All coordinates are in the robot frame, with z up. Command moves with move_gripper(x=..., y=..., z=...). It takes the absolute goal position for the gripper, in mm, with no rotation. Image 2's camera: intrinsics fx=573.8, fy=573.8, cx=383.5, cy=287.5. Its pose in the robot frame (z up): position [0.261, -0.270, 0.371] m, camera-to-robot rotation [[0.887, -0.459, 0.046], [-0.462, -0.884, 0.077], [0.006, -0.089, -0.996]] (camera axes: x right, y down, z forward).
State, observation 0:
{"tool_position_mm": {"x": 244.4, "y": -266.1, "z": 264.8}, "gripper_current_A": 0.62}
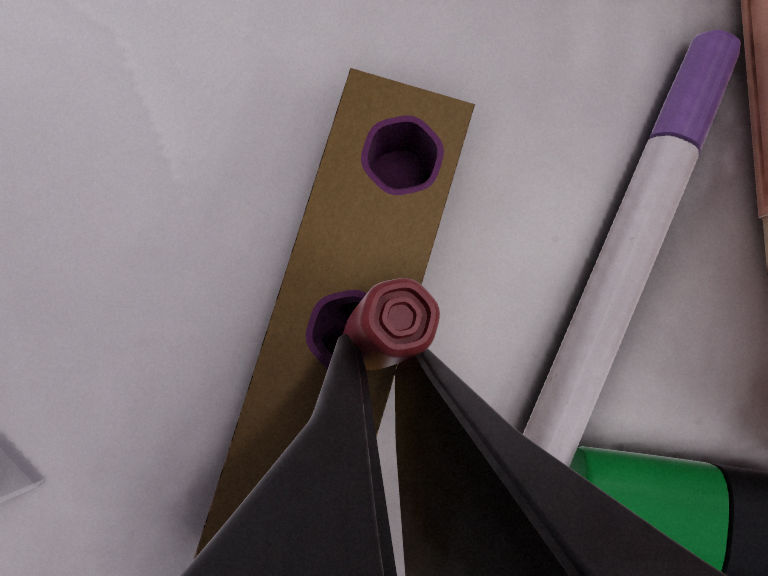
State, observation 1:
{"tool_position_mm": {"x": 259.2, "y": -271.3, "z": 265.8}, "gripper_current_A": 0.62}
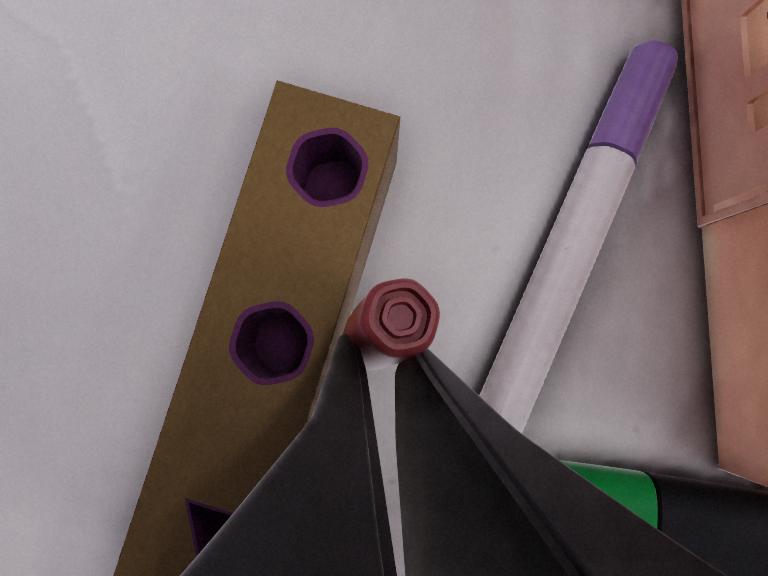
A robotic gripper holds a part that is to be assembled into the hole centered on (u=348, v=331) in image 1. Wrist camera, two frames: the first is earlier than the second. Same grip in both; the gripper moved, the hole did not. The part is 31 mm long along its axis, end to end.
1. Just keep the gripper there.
move_gripper(x=259.2, y=-271.3, z=265.8)
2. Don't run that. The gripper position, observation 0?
{"x": 244.4, "y": -266.1, "z": 264.8}
